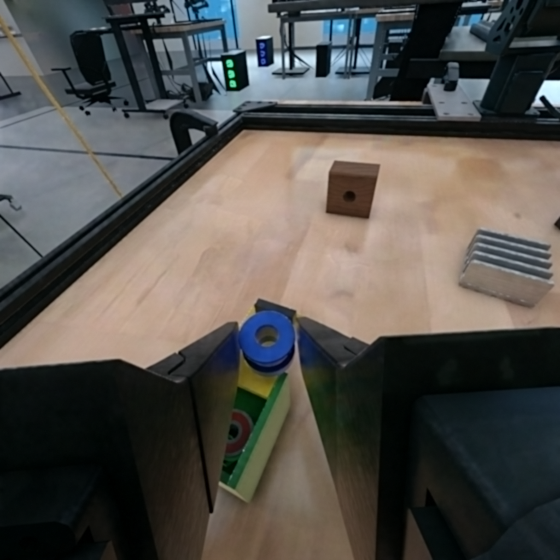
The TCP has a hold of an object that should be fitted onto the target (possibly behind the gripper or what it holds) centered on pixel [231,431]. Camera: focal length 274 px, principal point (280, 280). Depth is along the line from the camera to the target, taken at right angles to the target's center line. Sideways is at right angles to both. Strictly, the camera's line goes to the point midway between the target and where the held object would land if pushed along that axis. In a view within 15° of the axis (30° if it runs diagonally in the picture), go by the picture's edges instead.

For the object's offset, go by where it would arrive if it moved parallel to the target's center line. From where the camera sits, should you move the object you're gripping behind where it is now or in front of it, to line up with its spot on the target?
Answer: In front

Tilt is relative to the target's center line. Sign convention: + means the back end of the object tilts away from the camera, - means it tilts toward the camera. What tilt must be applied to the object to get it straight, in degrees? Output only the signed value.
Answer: +6

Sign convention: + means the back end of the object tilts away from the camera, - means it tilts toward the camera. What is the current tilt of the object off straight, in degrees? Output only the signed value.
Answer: -6

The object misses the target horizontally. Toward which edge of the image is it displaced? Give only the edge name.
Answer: right

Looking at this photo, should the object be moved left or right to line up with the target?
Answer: It should be moved left.
